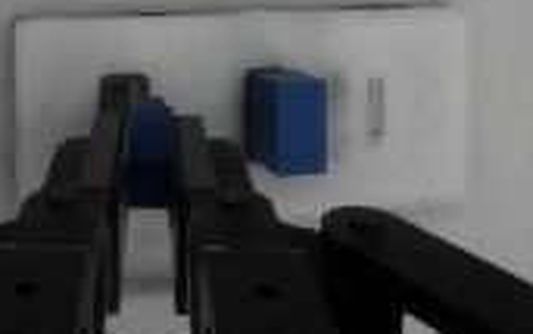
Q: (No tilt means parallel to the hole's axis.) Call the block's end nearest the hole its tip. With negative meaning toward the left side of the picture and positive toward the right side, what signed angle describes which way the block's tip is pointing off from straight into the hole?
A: +14°

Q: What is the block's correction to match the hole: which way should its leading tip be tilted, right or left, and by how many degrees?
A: Left, 14 degrees

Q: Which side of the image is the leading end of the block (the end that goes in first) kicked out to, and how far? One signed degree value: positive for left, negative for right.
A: -14°

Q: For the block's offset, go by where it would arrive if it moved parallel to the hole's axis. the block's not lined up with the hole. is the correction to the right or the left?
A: to the left

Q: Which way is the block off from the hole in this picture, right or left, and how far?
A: Right, 5 mm

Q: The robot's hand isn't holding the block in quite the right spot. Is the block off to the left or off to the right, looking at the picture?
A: It's off to the right.

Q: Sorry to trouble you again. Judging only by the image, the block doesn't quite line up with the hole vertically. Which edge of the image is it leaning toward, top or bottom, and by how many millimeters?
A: Bottom, 2 mm

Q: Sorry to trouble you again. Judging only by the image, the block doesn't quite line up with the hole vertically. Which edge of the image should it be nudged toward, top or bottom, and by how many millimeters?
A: Top, 2 mm

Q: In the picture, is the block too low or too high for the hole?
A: It's too low in the picture.

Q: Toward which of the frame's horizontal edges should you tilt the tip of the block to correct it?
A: Toward the bottom edge

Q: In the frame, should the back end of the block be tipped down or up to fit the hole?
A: up
